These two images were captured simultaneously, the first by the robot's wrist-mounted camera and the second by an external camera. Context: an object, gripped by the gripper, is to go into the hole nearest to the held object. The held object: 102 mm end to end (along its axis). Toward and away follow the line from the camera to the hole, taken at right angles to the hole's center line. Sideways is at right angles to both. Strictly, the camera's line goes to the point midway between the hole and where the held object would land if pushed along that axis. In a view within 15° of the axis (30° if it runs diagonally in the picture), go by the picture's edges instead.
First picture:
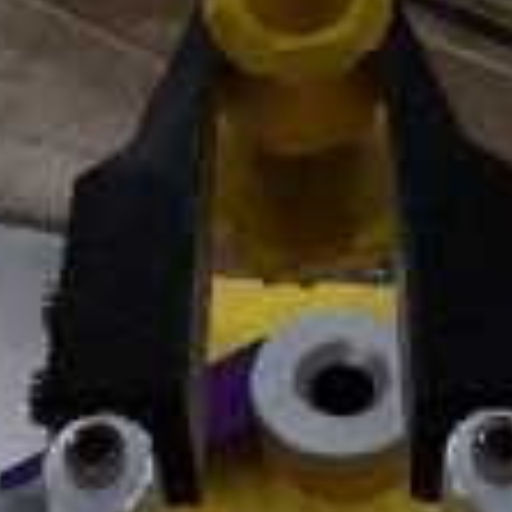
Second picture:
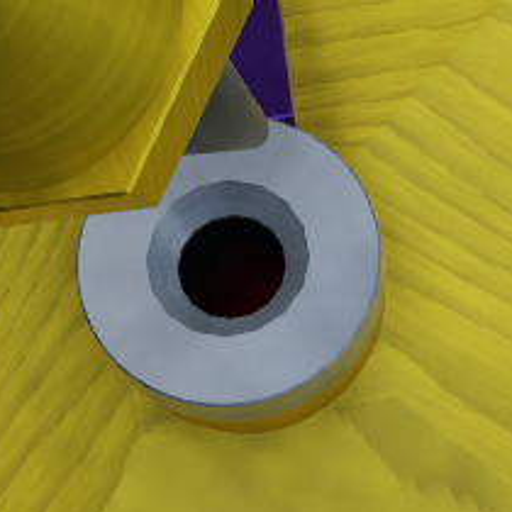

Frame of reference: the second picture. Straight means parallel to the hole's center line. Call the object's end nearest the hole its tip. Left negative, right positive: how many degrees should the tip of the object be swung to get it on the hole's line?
-20°
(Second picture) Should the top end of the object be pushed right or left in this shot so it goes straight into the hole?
Right.
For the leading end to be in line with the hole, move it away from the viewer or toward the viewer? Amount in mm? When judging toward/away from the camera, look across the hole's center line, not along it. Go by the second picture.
4.7 mm toward
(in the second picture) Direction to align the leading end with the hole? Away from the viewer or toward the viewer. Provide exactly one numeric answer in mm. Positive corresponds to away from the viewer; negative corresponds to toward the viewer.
-4.7
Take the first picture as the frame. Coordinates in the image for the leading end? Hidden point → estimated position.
(305, 279)
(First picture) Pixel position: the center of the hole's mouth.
(341, 377)
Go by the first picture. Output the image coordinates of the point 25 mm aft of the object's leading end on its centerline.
(303, 205)
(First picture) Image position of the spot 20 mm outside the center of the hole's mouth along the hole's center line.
(338, 287)
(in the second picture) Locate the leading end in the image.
(252, 130)
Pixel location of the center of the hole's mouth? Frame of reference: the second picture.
(227, 257)
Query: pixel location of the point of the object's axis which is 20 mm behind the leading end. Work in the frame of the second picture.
(143, 75)
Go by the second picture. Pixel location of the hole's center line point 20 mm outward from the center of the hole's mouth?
(193, 185)
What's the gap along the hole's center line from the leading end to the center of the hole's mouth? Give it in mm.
15.5 mm
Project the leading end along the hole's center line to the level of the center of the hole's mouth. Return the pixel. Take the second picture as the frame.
(274, 189)
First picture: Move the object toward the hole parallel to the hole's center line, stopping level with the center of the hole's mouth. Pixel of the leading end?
(308, 348)
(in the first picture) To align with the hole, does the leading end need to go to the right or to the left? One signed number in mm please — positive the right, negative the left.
5.2
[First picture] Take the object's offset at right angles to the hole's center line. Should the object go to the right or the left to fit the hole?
It should go to the right.
